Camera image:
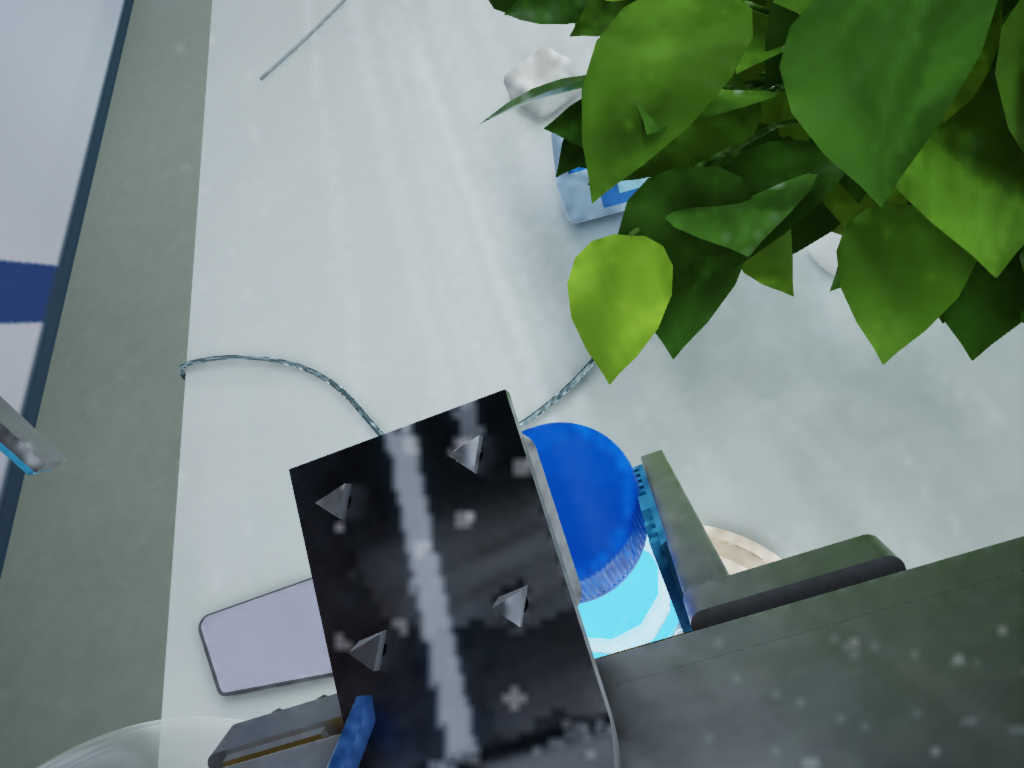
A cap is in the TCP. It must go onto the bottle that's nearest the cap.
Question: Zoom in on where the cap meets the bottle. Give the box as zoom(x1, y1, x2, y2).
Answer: zoom(420, 360, 770, 710)
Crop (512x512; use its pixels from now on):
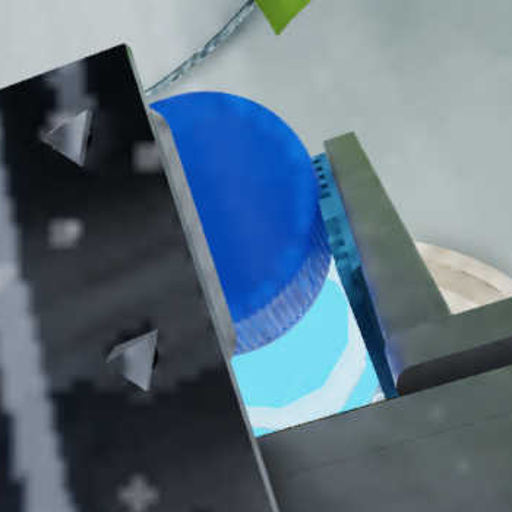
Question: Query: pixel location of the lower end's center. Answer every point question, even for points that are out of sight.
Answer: [218, 241]
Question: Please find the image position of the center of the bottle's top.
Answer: [261, 317]
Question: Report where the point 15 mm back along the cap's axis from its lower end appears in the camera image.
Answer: [197, 212]
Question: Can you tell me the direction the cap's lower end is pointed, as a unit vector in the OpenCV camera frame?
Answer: [0.30, 0.50, 0.81]
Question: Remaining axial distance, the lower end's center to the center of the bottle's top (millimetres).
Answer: 21 mm
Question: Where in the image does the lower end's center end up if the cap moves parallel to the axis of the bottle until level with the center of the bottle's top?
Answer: [244, 275]
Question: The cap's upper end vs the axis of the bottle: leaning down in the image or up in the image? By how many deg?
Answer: 0°
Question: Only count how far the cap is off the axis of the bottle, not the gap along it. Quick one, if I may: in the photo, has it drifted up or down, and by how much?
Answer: Up, 8 mm
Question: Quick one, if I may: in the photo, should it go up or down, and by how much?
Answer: Down, 8 mm
